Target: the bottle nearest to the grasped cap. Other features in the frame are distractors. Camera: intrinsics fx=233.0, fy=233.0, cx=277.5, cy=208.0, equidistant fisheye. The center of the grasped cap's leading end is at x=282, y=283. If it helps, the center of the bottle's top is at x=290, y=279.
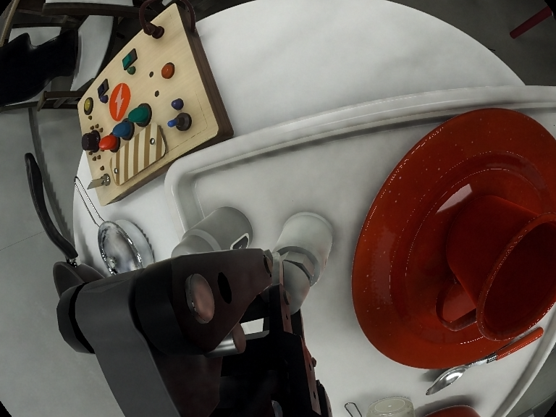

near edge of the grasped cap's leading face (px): x=291, y=262
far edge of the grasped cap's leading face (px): x=274, y=300
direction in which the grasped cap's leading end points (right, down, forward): [0.30, -0.35, 0.89]
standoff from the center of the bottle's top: 3 mm
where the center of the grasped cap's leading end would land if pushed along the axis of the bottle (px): x=283, y=280

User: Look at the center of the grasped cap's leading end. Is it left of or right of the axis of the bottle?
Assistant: left

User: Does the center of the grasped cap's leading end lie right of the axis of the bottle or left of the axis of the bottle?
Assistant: left

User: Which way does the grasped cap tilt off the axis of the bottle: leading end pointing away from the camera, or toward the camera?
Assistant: toward

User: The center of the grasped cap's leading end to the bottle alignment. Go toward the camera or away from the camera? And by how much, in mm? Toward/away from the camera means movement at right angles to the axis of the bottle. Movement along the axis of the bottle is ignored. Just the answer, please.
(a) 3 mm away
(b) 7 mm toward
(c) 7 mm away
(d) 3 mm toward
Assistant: d
